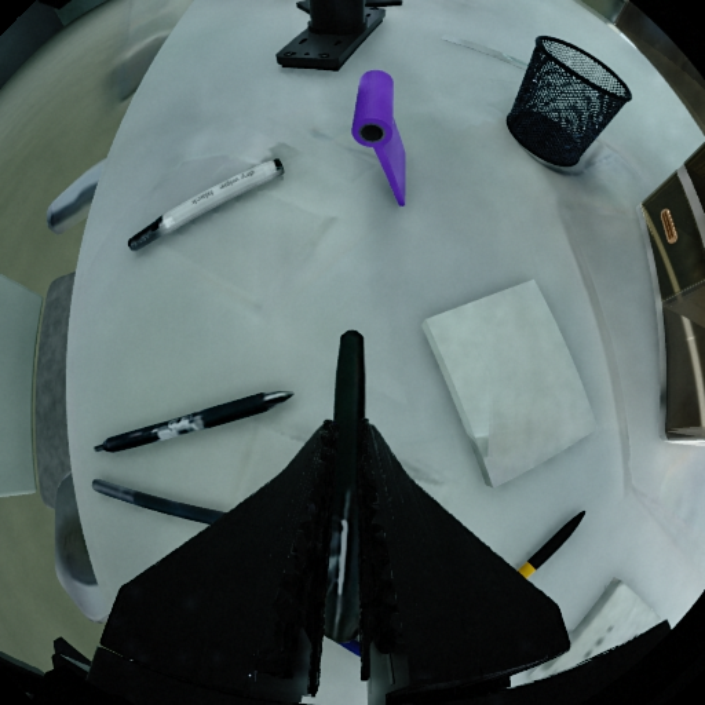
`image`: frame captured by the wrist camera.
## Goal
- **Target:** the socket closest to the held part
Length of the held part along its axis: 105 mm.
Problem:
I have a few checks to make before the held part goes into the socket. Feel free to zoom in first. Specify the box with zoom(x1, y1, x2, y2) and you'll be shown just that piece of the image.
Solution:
zoom(120, 0, 560, 440)
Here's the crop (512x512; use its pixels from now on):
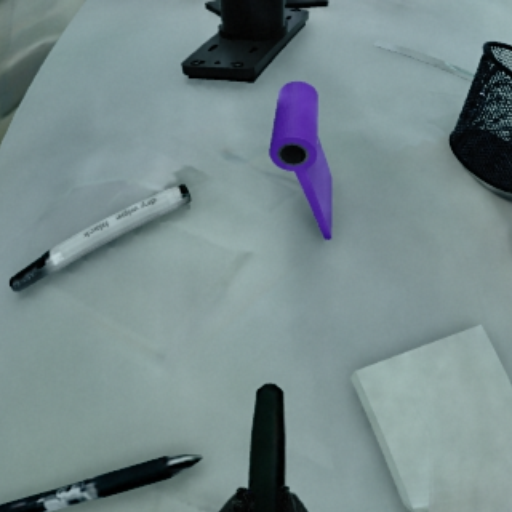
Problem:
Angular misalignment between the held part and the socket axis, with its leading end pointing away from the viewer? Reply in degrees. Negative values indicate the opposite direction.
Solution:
9
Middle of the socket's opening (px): (293, 154)
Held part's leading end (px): (270, 385)
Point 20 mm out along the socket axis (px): (290, 183)
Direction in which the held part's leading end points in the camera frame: [0.02, -0.93, 0.37]
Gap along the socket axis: 108.3 mm
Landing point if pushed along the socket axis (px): (292, 149)
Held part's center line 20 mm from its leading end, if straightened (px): (264, 452)
